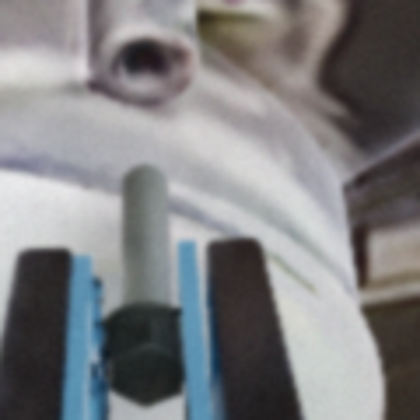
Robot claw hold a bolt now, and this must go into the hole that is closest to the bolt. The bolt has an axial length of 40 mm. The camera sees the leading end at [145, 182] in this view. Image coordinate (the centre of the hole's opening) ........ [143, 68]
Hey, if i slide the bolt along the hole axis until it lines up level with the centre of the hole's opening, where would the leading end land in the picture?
[142, 85]
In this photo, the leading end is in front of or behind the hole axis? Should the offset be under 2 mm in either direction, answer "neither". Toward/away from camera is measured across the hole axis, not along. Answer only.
behind
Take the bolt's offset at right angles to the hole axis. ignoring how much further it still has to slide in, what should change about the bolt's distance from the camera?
make it closer
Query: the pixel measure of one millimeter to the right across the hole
7.5
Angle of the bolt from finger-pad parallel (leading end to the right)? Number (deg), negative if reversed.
1
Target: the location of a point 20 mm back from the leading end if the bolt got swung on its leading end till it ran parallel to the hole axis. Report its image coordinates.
[148, 302]
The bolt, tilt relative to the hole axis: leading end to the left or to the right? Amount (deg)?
1° right
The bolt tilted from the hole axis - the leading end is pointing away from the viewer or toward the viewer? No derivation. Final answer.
away
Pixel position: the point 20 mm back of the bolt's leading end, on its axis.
[146, 272]
